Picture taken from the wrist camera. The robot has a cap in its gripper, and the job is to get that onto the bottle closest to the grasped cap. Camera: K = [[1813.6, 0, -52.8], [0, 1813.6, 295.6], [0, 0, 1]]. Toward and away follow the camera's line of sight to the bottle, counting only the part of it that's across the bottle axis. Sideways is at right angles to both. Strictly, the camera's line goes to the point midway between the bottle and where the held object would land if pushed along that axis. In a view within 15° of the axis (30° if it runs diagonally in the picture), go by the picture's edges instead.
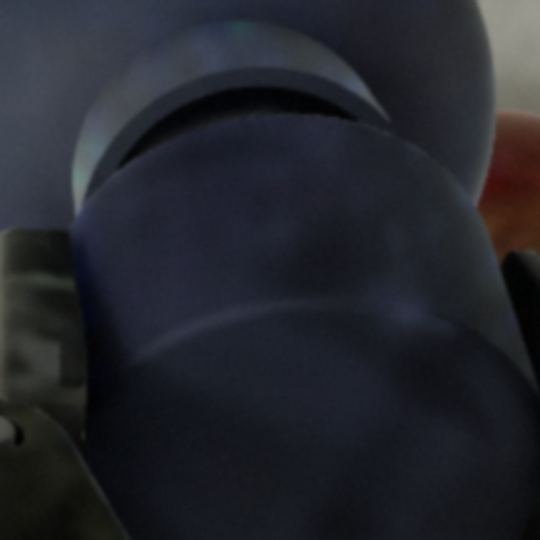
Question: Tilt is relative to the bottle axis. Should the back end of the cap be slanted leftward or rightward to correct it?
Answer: It should be slanted rightward.

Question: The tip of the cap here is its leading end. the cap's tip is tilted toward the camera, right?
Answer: yes

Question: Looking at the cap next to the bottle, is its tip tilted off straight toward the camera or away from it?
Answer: Its tip is tilted off toward the camera.
